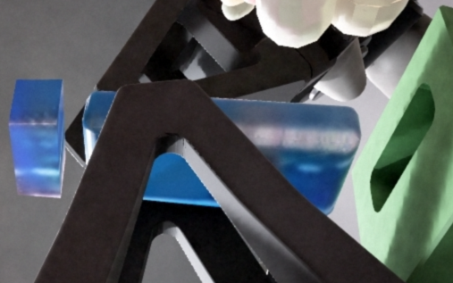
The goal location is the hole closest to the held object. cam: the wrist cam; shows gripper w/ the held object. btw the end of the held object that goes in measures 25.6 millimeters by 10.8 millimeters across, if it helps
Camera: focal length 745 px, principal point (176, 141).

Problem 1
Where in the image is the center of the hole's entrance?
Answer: (399, 148)
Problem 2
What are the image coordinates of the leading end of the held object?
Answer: (346, 163)
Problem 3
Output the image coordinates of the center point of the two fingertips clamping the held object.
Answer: (154, 127)
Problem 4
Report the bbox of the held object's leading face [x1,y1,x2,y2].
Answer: [328, 103, 369, 219]
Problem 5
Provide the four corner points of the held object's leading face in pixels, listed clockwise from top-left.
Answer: (361, 103), (369, 139), (334, 219), (328, 184)
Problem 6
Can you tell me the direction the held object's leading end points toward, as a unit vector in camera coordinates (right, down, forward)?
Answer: [0.99, 0.07, 0.07]
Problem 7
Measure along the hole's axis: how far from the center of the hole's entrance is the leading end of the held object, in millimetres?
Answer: 8.7 mm
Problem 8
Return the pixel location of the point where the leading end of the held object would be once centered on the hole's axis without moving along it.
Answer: (357, 137)
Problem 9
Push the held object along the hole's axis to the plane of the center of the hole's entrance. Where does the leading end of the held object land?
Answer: (388, 173)
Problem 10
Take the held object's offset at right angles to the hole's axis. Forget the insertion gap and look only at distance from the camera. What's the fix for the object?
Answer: Move it toward the camera.
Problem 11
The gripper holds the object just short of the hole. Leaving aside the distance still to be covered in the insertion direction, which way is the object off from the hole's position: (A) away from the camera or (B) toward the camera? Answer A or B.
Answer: A
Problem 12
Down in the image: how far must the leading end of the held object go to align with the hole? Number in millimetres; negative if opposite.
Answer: -5.3
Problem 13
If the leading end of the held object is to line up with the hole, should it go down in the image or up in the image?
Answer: Up
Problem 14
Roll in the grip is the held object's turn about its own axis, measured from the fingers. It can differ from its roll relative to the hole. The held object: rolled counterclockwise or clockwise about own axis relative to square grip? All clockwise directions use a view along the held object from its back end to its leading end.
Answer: Counterclockwise
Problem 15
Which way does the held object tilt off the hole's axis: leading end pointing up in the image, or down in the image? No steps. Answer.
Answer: Up
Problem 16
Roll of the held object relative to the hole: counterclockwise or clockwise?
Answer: Clockwise
